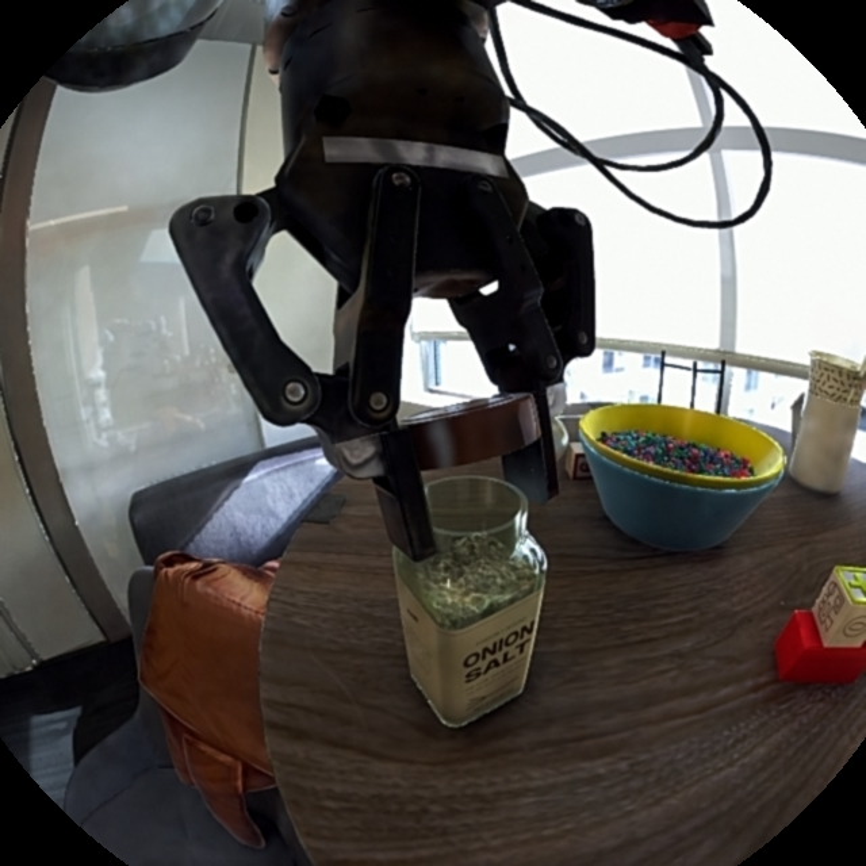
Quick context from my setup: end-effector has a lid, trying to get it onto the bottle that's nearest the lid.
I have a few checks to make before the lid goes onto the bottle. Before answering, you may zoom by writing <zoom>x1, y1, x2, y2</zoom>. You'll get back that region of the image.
<zoom>320, 380, 590, 650</zoom>
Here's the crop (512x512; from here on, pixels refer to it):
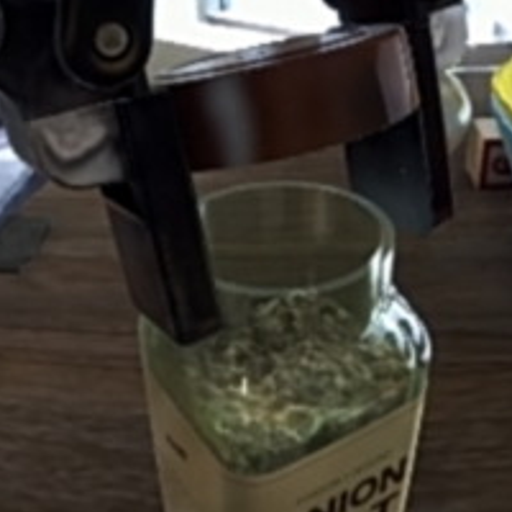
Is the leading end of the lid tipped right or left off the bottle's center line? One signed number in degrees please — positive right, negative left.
10.9
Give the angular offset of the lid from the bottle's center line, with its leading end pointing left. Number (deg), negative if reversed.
-10.9
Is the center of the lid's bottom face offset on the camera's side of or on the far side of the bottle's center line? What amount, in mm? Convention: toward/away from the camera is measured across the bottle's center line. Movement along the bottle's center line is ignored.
far side, 0.6 mm
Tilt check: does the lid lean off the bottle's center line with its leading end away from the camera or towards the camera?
towards
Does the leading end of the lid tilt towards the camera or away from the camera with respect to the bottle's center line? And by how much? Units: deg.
towards, 10.4 degrees
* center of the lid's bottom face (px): (276, 128)
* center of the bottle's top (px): (279, 230)
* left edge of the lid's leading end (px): (138, 157)
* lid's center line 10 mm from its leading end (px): (263, 66)
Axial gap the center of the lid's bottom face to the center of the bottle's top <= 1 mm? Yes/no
no
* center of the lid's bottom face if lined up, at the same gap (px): (278, 130)
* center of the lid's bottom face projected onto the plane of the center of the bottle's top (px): (278, 228)
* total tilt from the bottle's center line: 15.0 degrees
